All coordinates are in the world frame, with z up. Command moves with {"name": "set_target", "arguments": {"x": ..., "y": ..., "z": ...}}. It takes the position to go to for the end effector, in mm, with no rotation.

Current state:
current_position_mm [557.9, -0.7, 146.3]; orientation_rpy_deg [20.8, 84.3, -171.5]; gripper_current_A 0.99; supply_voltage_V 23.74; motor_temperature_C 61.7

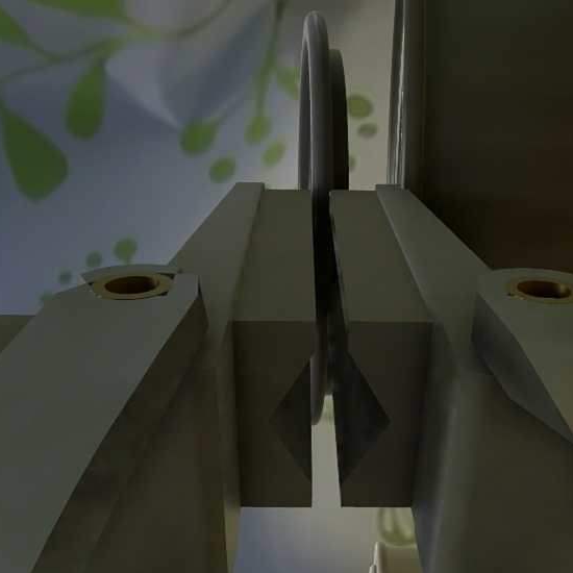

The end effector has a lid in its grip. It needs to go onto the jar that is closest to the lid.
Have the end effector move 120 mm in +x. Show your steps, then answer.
Now at [557.9, -0.7, 146.3]
Move by [120.0, 0.0, 0.0]
x: 557.9 + 120.0 = 677.9
y: -0.7 + 0.0 = -0.7
z: 146.3 + 0.0 = 146.3
Answer: {"name": "set_target", "arguments": {"x": 677.9, "y": -0.7, "z": 146.3}}
